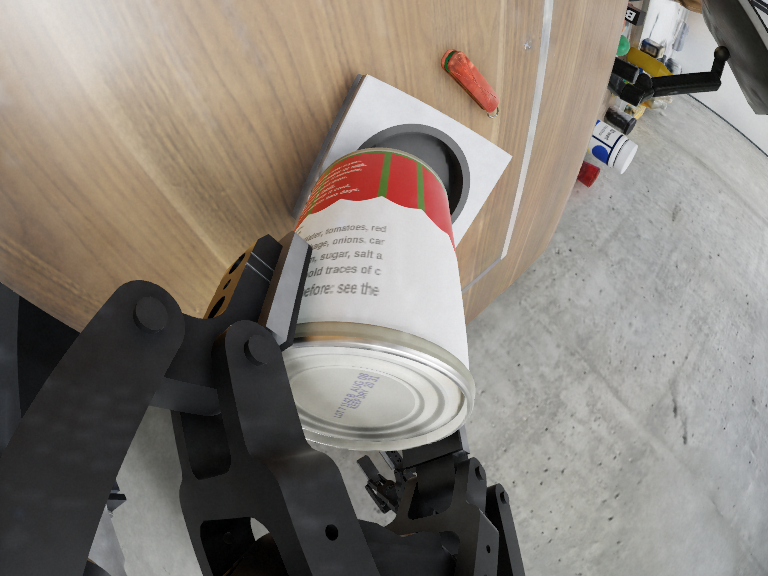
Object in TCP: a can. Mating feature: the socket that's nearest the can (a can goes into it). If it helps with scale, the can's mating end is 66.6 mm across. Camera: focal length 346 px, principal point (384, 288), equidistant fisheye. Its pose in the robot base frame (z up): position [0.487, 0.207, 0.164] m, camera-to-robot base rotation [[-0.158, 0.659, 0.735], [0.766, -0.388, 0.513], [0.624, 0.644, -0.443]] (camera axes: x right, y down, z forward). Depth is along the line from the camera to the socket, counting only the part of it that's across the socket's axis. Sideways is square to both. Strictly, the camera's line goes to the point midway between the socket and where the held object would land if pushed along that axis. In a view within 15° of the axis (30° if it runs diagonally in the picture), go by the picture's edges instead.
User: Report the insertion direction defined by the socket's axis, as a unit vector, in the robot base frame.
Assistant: [0.26, 0.53, -0.81]
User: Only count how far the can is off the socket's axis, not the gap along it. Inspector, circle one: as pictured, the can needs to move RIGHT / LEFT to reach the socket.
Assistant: Right
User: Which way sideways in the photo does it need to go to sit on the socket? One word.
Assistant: right
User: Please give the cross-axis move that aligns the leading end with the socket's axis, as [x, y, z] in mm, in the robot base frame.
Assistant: [-1.0, 19.6, 12.4]
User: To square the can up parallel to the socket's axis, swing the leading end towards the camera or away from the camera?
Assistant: away
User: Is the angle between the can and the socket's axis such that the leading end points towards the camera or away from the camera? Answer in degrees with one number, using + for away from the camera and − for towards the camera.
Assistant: -4
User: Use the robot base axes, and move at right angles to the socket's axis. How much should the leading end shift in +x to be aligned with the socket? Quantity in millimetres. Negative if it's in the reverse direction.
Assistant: -1.0
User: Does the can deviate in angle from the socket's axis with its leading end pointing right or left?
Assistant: right
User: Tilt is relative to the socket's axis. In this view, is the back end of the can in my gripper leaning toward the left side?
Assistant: Yes
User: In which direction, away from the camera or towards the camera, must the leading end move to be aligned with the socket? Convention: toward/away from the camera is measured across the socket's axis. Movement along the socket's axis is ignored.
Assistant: away
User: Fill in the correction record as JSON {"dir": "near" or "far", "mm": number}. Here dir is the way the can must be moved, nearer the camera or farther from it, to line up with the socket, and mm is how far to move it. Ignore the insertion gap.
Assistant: {"dir": "far", "mm": 12.2}
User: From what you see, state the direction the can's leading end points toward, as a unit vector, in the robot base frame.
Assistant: [0.05, 0.69, -0.72]
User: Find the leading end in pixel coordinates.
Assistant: (379, 211)
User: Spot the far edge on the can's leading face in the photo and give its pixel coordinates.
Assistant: (408, 260)
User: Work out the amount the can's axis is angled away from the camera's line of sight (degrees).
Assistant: 32 deg
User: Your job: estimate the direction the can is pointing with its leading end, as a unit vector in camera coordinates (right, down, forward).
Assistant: [0.07, -0.70, 0.71]
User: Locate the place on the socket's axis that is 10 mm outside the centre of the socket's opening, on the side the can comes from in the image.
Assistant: (412, 193)
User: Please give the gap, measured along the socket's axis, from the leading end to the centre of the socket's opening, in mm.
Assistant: 40.6 mm
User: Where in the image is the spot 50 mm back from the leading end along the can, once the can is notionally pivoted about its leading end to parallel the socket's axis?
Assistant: (398, 262)
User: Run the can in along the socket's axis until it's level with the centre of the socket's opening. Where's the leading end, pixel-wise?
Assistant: (370, 186)
